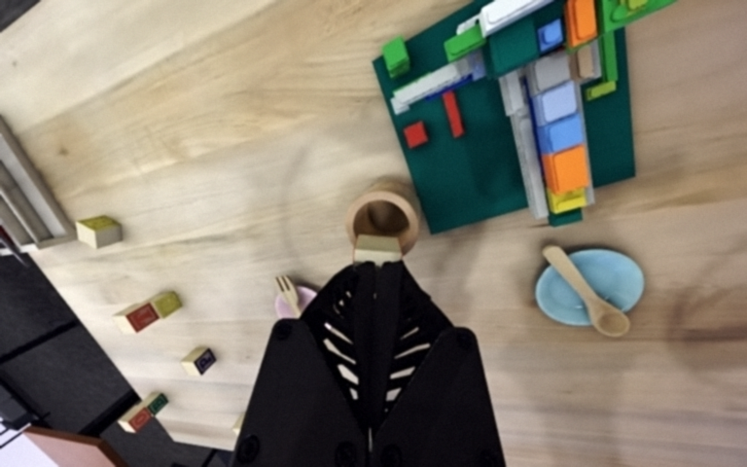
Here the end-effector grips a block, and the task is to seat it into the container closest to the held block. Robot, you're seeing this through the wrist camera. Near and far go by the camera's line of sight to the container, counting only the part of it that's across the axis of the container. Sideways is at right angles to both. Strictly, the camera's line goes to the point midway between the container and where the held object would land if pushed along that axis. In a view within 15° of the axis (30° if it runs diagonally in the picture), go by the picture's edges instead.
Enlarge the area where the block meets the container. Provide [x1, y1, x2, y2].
[330, 160, 470, 300]
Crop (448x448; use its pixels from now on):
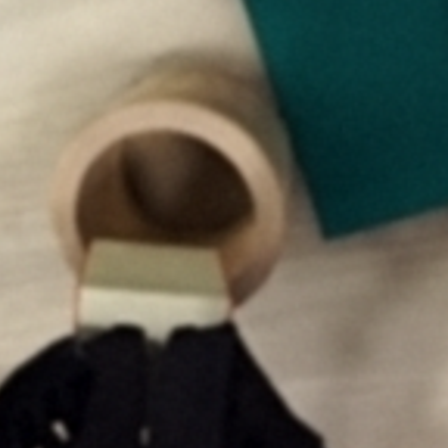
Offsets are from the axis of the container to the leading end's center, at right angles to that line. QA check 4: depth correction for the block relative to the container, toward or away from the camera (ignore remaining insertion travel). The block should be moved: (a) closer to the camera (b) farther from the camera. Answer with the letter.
a
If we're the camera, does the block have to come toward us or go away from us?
toward us
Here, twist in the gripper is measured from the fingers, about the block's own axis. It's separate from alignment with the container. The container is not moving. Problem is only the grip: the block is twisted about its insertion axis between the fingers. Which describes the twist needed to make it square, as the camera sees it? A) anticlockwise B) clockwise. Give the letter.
A
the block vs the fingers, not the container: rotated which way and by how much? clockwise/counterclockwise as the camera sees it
clockwise, 2°
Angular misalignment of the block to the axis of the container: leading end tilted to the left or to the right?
left
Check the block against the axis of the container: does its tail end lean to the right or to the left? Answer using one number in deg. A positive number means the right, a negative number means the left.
9
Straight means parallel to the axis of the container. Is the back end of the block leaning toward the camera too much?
Yes
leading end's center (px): (150, 302)
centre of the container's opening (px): (163, 220)
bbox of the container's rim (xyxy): [75, 129, 255, 301]
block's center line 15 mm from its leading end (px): (149, 330)
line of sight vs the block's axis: 24°
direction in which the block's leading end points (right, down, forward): [0.02, -0.31, 0.95]
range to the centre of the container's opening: 17.2 cm
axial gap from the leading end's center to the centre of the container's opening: 12.2 mm
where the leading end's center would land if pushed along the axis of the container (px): (160, 280)
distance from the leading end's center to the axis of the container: 16.2 mm
